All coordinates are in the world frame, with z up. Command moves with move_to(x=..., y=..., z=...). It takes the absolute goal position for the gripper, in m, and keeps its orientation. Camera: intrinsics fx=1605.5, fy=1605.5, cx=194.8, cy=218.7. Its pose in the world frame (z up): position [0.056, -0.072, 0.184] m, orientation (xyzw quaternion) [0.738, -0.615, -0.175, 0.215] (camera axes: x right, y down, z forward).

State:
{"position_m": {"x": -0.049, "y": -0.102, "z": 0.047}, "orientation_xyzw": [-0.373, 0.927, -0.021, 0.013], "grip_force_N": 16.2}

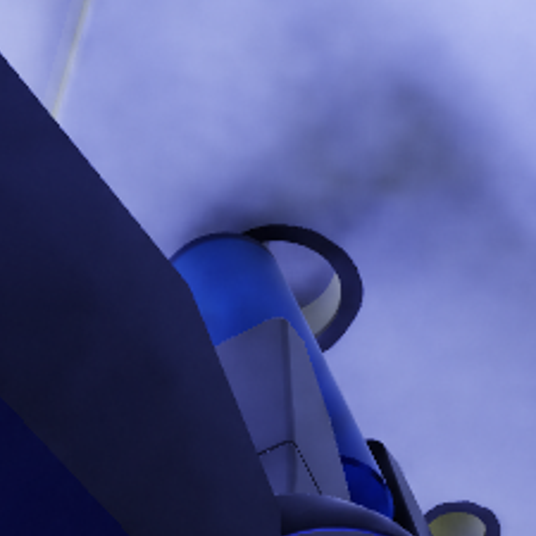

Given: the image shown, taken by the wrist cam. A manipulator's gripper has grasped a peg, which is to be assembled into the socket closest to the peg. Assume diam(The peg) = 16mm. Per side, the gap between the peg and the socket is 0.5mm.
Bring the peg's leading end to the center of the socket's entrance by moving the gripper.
move_to(x=-0.051, y=-0.110, z=0.044)
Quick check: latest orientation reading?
[-0.373, 0.927, -0.021, 0.013]
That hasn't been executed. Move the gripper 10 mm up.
move_to(x=-0.049, y=-0.102, z=0.057)
